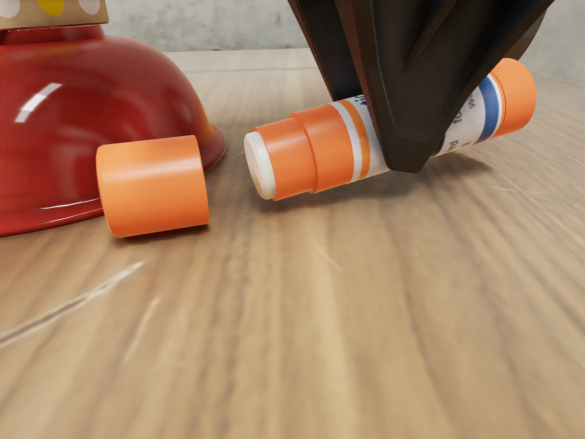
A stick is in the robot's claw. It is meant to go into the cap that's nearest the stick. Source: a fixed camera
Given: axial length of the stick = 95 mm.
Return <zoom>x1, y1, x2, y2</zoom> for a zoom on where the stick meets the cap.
<zoom>150, 60, 390, 300</zoom>
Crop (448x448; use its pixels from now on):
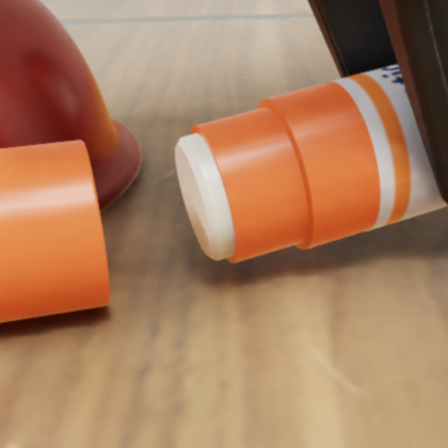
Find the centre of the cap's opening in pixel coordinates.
(95, 223)
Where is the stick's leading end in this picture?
(192, 201)
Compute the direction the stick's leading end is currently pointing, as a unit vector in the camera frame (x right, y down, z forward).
[-0.93, 0.30, -0.21]
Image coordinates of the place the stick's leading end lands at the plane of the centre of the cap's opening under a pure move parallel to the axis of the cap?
(93, 214)
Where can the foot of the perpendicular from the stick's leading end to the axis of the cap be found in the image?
(195, 210)
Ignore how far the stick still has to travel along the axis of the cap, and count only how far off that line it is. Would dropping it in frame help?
Yes
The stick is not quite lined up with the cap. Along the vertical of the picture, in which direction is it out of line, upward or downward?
Upward
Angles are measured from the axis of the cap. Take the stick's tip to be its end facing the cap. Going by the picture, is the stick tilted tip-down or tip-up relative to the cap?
tip-down
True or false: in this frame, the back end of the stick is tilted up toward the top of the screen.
True
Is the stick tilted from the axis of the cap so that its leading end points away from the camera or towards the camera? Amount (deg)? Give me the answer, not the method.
Away, 2°
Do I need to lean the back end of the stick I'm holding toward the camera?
No.
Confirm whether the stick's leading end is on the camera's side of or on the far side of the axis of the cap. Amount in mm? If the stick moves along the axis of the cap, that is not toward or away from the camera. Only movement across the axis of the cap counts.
Unclear from this view: probably between 3.0 mm to the camera's side and 8.0 mm to the far side. A closer look or another angle would help.
